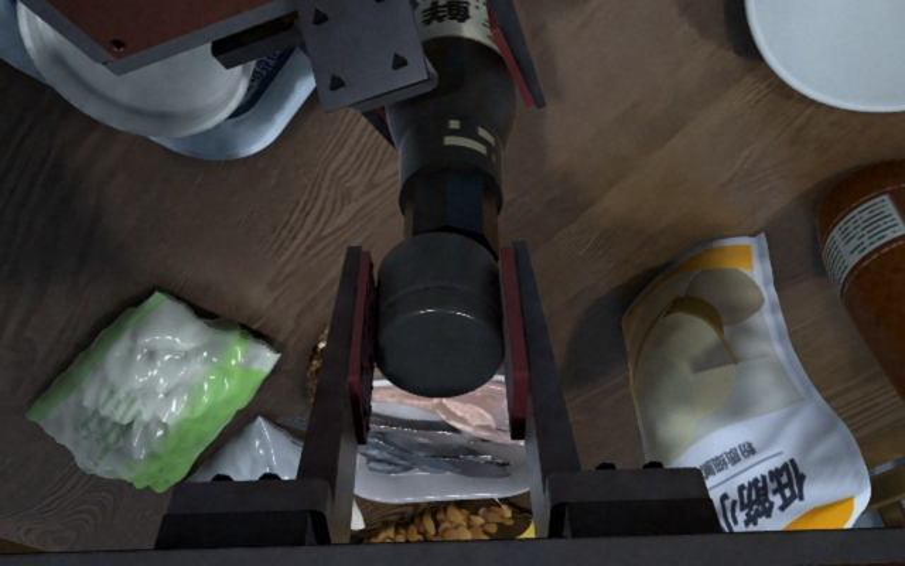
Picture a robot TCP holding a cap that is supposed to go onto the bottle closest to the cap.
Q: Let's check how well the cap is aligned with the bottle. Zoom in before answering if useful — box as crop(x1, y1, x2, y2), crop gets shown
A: crop(290, 100, 580, 390)
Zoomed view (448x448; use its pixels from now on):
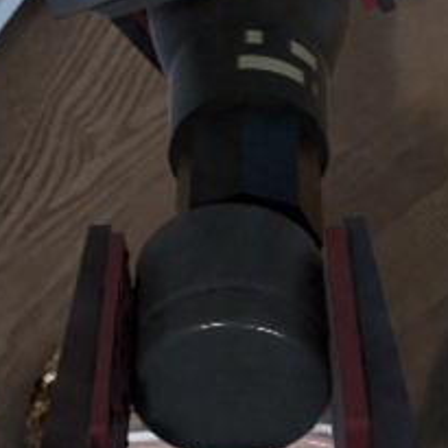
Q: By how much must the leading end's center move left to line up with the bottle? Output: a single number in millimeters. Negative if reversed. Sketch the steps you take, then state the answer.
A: Leading end at (229, 279), bottle at (247, 248)
Gap along the axis ≈ 10.2 mm
Pushed straight on, it lands at (230, 236)
Its miss has a component of 17.1 px left
Scale that way ≈ 5.87 px/mm
Offset = 17.1 / 5.87 = 2.9 mm
Final answer: -2.9
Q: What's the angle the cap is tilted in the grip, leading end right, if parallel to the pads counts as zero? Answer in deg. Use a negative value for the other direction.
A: 0
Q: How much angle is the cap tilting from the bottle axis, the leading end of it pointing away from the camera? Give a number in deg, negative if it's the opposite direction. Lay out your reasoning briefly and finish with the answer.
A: If it were straight, the cap would be seen about 47° from end-on
It's seen about 40° from end-on
Its rear end leans 47 - 40 = 7° closer to the camera, so its leading end points farther from the camera
Final answer: 7
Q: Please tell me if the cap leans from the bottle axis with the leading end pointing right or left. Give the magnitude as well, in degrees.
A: left, 1°
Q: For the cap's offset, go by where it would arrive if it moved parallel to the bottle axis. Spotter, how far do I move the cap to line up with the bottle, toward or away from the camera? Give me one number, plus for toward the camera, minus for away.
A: -2.9 mm
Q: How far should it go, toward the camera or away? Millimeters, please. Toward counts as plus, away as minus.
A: -2.9 mm
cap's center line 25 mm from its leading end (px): (230, 388)
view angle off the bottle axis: 45°
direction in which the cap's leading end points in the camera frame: [-0.02, -0.64, 0.76]
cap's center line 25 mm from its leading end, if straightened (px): (227, 400)
